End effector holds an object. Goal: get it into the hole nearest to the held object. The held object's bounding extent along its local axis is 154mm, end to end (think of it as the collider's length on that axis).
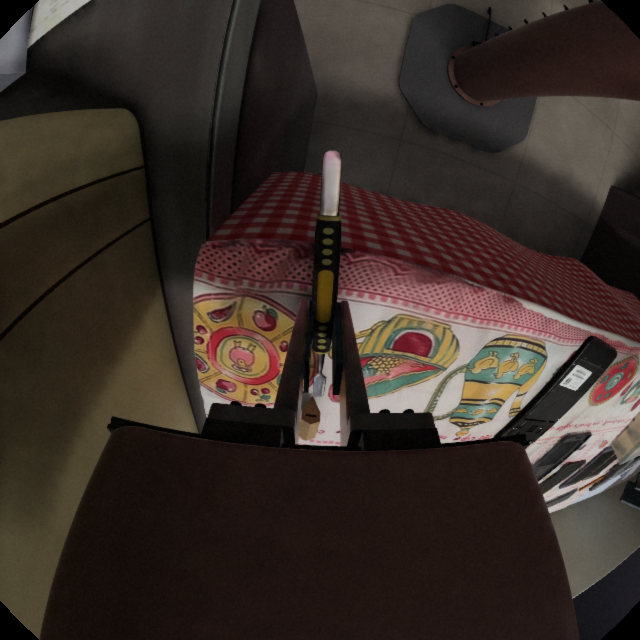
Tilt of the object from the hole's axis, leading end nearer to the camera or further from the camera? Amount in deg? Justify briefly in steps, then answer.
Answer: If it were straight, the object would be seen about 40° from end-on
It's seen about 35° from end-on
Its back end leans 40 - 35 = 5° nearer to the camera, so its leading end points further from the camera
Answer: 5° further
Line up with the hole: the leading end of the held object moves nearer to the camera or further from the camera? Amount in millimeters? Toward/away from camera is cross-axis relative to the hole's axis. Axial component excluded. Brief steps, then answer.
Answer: Leading end at (318, 396), hole at (311, 415)
Gap along the axis ≈ 12.6 mm
Pushed straight in, it lands at (315, 407)
Its miss has a component of 9.2 px further from the camera
Scale that way ≈ 1.1 px/mm
Offset = 9.2 / 1.1 = 8.4 mm
Answer: 8.4 mm nearer
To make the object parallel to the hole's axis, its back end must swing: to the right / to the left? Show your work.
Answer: Leading end at (318, 396)
50 mm back along its center line: (321, 346)
If it were straight, that would be at (333, 342)
The difference has a component of 10.4 px to the left
At about 1.74 px/mm, that's 10.4 / 1.74 = 6.0 mm
Its back end leans asin(6.0 / 50) = 7° that way, so its leading end points to the right
Answer: Right
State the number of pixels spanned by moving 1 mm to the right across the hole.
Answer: 1.4
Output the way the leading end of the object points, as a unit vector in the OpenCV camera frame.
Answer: [-0.04, 0.76, 0.64]
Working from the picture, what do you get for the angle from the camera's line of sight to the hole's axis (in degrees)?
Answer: 36
